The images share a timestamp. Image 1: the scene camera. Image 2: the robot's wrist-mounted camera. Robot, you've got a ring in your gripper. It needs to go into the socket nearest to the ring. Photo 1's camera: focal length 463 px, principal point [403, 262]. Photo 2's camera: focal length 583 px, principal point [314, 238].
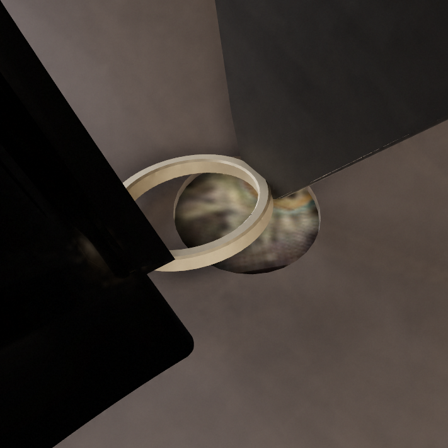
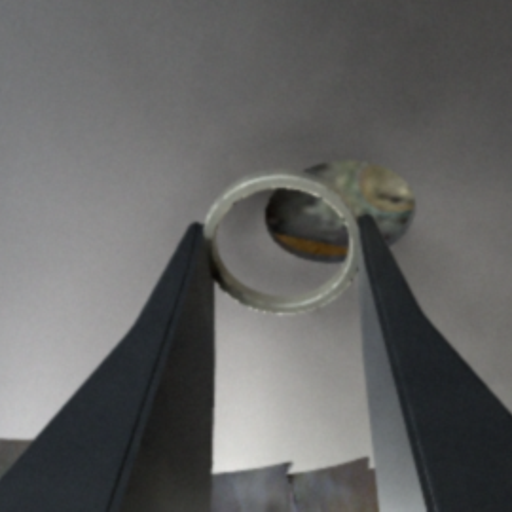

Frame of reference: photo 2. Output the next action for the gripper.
Swing the ring's back end 20 deg away from the viewer, pivoting on its leading end. Move the ring 11.7 mm to the right and 1.6 mm away from the viewer. Then slide it straight in.
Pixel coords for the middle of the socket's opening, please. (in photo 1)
[250, 211]
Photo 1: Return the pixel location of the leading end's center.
[193, 213]
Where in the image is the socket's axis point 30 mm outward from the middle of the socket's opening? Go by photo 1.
[252, 111]
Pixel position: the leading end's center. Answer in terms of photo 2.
[283, 241]
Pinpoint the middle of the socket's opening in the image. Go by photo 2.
[340, 216]
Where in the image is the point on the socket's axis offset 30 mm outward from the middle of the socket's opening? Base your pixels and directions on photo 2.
[356, 347]
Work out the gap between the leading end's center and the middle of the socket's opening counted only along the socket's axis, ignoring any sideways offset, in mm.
6.6
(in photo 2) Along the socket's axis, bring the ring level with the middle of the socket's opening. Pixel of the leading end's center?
[282, 216]
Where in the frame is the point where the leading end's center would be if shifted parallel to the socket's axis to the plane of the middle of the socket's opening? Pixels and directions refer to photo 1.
[196, 230]
